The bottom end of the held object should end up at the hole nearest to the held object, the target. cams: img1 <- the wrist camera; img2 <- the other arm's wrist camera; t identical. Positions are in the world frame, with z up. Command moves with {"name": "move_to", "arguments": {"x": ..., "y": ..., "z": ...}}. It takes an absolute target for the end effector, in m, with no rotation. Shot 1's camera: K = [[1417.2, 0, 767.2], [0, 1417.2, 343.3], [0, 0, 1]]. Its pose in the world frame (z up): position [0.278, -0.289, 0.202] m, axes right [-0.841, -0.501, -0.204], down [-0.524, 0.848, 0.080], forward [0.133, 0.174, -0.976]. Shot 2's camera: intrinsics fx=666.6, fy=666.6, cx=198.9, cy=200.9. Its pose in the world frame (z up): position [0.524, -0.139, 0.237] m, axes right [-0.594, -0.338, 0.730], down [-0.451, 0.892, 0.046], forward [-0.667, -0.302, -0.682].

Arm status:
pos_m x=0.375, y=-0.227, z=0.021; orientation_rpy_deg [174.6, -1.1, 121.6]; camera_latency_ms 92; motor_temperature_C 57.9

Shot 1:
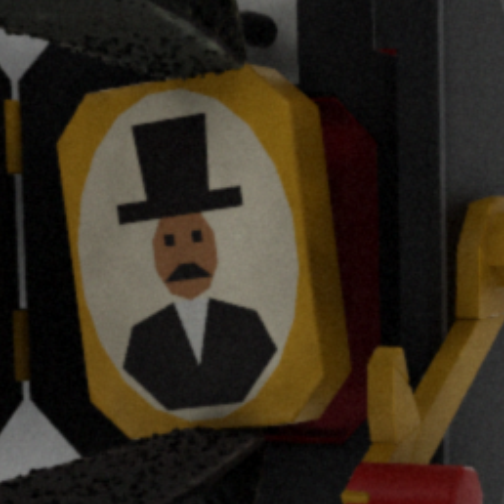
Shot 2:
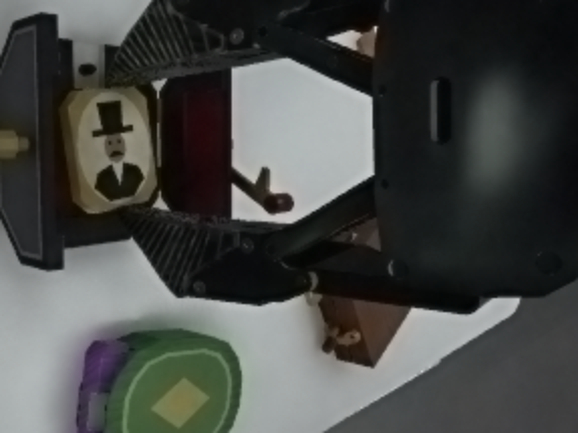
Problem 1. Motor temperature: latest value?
57.9 C
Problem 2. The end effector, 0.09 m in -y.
{"name": "move_to", "arguments": {"x": 0.375, "y": -0.317, "z": 0.021}}
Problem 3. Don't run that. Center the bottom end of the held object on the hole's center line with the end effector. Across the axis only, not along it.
{"name": "move_to", "arguments": {"x": 0.374, "y": -0.225, "z": 0.021}}
